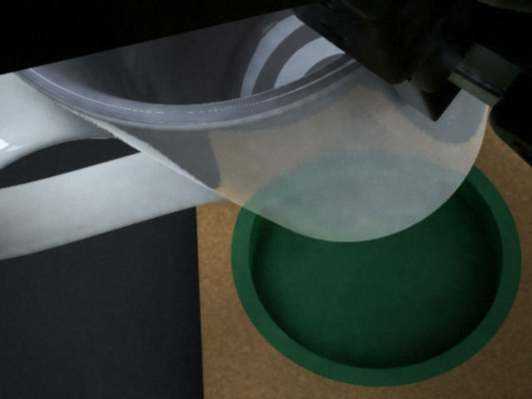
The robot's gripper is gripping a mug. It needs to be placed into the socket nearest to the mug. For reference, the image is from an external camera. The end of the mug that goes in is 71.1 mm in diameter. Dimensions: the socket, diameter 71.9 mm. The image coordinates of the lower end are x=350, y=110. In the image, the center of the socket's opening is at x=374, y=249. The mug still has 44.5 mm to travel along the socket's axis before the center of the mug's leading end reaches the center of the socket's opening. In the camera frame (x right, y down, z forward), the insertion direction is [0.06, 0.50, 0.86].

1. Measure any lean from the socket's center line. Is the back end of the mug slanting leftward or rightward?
It slants leftward.
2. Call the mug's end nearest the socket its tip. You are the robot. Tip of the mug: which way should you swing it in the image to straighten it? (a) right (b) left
b
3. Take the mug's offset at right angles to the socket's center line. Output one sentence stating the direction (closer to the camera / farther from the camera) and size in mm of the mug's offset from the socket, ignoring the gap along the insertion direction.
The mug is 16.8 mm farther from the camera.
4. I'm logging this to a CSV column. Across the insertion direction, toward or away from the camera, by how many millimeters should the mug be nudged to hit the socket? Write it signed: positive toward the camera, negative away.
16.8
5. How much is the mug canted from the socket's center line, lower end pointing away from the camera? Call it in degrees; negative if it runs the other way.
+17
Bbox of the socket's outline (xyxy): [248, 143, 502, 368]
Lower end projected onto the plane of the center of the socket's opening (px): x=349, y=197
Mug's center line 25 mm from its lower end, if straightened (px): x=350, y=50
